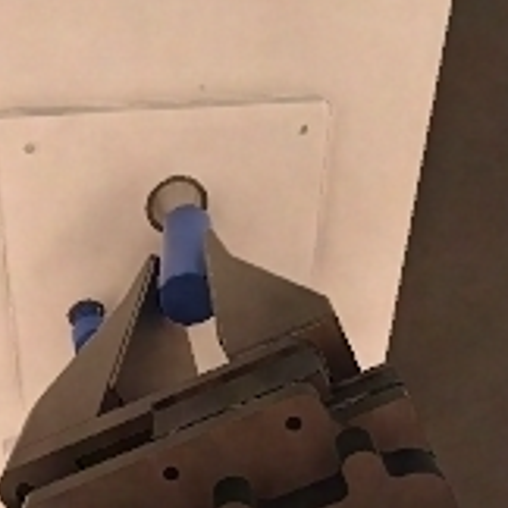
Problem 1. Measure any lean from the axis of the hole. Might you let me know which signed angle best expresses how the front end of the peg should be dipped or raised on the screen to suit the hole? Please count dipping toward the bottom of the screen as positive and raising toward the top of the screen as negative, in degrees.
-4°
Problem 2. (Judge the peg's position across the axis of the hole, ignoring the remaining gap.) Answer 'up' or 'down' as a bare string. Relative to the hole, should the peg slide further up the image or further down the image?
up
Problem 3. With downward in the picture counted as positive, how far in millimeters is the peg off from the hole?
+5.4 mm
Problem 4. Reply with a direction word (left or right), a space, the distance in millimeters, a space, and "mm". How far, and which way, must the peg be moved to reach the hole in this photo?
left 1.8 mm
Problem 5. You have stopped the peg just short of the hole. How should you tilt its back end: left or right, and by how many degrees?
Right, 16°
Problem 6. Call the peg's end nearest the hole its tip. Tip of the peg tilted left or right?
Right
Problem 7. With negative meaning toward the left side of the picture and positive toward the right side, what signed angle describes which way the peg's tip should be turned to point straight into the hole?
-16°
